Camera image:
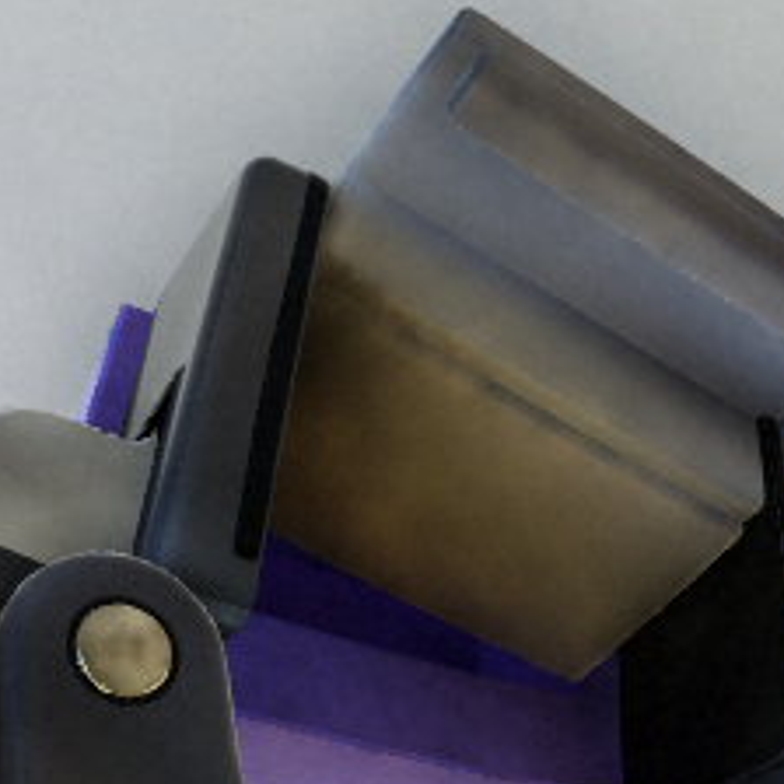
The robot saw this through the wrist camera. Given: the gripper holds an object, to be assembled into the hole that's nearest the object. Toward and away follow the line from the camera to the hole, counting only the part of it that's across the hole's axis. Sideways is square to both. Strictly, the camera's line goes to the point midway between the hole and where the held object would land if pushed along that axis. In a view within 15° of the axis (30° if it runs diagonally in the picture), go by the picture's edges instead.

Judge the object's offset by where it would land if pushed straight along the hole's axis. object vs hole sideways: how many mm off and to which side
2.1 mm, left
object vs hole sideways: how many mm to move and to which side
2.1 mm, right
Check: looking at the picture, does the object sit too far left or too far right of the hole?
Too far left
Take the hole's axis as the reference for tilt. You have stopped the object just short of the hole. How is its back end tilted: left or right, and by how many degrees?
Right, 5°
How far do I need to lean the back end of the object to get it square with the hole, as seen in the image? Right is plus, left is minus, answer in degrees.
-5°
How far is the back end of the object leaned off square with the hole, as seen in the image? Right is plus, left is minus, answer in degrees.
5°
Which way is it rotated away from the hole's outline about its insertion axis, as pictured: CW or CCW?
CW
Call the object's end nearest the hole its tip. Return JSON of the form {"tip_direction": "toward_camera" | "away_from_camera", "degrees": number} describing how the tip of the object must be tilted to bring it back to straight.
{"tip_direction": "toward_camera", "degrees": 2}
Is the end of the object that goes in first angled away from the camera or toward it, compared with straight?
away
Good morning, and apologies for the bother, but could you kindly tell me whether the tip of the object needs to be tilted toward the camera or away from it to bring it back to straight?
Toward
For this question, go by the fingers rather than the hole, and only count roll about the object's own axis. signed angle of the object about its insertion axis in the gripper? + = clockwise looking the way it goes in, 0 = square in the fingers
+9°
